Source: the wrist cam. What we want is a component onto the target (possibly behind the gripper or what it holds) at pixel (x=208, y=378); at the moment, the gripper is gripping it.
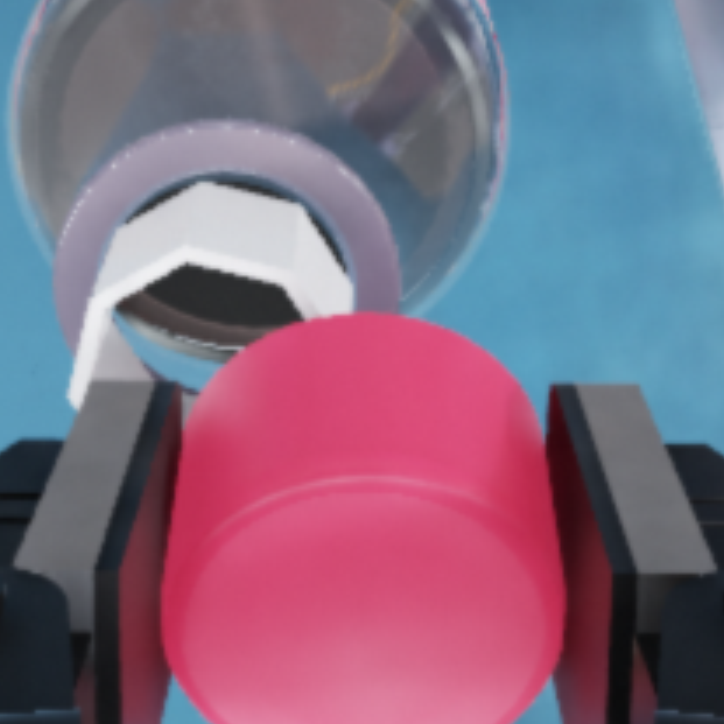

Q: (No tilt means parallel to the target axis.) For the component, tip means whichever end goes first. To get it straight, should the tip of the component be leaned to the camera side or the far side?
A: Lean it 10° to the far side.

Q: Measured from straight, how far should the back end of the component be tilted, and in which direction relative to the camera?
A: 10°, toward the camera

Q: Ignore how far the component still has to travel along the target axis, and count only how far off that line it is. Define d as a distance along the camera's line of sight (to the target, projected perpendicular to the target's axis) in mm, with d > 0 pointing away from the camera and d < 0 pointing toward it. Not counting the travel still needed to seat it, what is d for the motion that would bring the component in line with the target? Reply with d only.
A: -1

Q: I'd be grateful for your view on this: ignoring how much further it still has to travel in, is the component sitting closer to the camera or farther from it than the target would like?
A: farther

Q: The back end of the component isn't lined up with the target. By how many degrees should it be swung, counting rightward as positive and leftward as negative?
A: -2°

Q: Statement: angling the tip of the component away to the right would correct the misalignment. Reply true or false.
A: true

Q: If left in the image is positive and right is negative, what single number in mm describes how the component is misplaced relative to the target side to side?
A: -14 mm

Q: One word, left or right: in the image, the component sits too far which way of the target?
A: right

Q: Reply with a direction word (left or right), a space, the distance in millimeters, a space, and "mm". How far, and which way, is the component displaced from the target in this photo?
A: right 14 mm
